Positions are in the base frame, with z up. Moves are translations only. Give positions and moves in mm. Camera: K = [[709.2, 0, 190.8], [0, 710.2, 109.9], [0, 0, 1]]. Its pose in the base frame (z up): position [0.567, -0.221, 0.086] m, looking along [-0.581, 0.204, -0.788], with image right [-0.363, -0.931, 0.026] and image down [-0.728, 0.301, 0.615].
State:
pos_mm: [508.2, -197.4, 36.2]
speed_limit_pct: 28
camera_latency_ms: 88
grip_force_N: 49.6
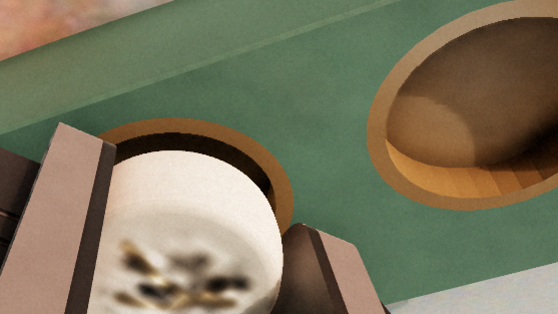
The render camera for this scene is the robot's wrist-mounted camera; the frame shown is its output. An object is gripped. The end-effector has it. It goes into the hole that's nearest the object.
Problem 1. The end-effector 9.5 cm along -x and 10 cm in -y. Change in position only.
[-95.0, -100.0, 0.0]
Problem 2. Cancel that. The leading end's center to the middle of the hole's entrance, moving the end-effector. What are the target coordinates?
[501.8, -194.2, 26.9]
